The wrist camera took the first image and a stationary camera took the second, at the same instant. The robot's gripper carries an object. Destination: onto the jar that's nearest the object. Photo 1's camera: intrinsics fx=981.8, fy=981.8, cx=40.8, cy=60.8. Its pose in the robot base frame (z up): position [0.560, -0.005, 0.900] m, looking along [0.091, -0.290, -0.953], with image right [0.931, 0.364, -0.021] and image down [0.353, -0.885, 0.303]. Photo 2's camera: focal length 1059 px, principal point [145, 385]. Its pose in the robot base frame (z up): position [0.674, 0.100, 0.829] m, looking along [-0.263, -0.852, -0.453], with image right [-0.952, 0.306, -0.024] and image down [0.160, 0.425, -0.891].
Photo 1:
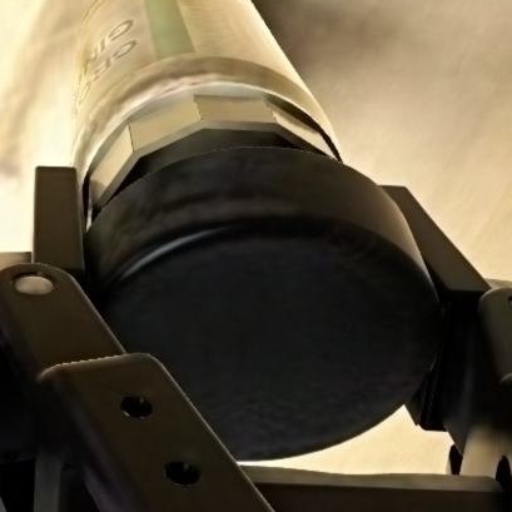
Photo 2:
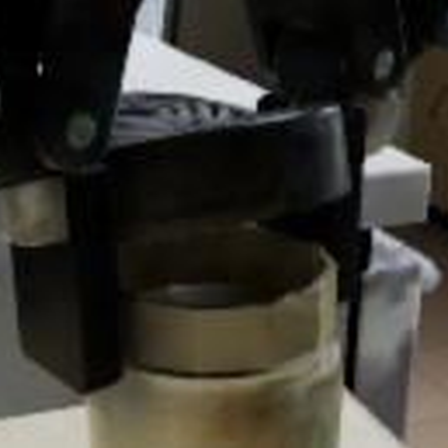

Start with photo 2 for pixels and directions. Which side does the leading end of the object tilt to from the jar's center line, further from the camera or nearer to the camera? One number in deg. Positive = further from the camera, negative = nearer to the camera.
-11
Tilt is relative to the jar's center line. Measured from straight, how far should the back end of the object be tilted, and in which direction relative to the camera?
11°, toward the camera
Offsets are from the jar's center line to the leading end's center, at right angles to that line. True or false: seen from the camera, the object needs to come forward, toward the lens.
False
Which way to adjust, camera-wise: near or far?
Far.
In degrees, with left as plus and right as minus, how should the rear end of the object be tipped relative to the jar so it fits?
-10°
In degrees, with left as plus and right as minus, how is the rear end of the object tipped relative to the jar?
+10°
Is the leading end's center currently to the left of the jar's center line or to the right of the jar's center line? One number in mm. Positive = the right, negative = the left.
-0.7
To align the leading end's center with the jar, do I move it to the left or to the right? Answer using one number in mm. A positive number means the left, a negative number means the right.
-0.7
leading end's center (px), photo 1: [240, 273]
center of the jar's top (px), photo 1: [224, 248]
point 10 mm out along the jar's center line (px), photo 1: [235, 281]
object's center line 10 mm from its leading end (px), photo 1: [251, 326]
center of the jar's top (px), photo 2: [212, 261]
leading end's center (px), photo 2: [208, 219]
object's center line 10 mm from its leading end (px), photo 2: [198, 160]
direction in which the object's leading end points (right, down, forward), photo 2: [0.18, 0.95, 0.26]
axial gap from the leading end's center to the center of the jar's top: 8.0 mm
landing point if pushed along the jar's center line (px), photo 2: [208, 263]
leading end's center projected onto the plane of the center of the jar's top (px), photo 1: [231, 247]
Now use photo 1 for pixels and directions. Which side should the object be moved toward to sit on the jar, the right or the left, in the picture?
left
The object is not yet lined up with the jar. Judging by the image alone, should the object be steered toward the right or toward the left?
Toward the left
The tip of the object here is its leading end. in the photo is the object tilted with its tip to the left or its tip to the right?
right
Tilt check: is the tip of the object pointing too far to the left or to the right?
right
